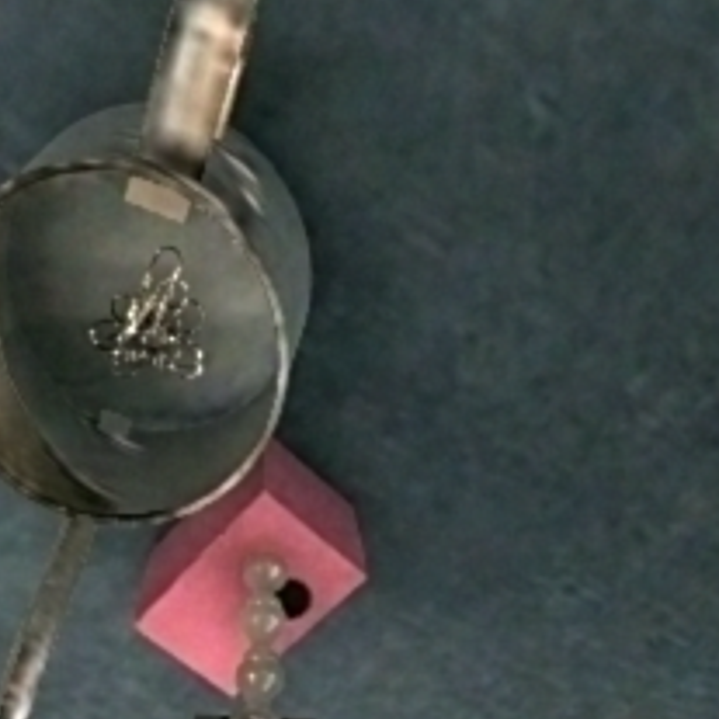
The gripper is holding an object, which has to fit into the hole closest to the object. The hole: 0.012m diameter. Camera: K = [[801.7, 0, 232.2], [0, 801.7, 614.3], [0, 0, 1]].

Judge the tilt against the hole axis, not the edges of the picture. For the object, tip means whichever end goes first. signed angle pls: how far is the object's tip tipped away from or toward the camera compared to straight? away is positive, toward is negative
-18°
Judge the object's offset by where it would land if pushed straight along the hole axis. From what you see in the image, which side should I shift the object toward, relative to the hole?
The right
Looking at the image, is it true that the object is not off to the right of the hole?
Yes
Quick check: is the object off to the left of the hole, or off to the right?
It's off to the left.
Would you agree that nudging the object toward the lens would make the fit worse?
Yes
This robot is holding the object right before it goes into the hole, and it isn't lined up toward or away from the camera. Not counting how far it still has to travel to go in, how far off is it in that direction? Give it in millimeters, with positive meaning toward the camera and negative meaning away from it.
+11.2 mm
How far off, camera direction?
11.2 mm too close to the camera.
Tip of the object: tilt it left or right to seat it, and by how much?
Left by 3°
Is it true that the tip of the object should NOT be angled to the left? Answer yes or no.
no
